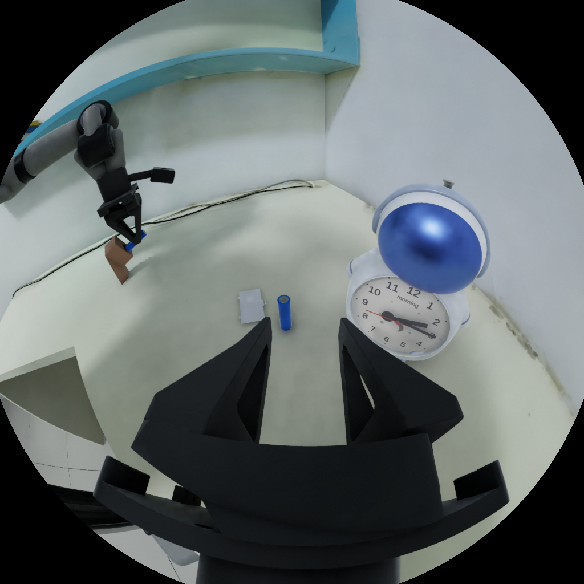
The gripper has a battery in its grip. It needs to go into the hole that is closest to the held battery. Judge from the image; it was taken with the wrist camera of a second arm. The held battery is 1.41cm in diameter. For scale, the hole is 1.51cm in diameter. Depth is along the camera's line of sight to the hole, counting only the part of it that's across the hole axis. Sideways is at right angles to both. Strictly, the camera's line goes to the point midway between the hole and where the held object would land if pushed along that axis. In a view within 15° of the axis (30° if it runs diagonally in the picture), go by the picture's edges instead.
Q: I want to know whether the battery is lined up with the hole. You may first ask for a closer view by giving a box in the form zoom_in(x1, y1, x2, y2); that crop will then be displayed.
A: zoom_in(80, 210, 180, 310)
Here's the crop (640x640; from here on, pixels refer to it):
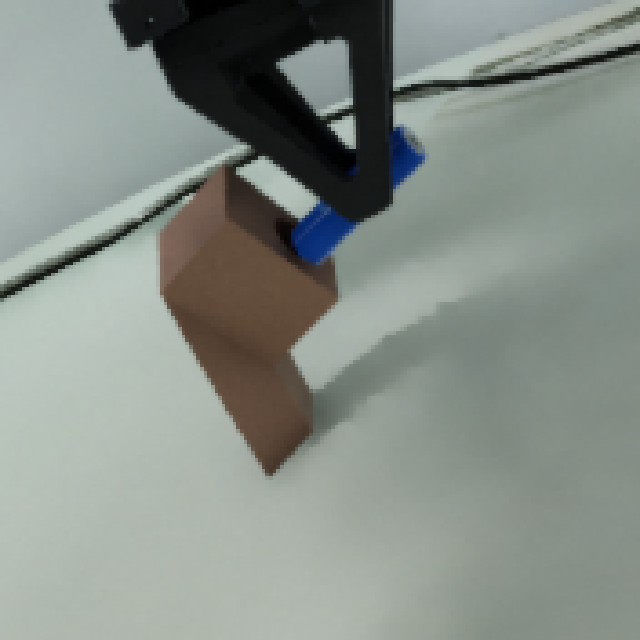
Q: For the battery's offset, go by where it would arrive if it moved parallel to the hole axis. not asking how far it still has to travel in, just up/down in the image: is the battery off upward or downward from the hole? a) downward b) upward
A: a
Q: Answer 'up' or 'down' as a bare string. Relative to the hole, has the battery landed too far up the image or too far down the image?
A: down
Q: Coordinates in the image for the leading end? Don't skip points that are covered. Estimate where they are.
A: (304, 249)
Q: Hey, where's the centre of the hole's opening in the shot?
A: (291, 237)
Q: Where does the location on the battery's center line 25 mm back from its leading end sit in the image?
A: (358, 194)
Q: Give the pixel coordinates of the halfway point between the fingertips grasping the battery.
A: (375, 204)
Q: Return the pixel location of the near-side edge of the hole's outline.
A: (284, 244)
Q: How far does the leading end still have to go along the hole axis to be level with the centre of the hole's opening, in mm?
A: 1.6 mm
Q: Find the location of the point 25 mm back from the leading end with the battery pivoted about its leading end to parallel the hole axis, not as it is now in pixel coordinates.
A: (358, 195)
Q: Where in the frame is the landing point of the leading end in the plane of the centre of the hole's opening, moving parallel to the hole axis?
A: (300, 252)
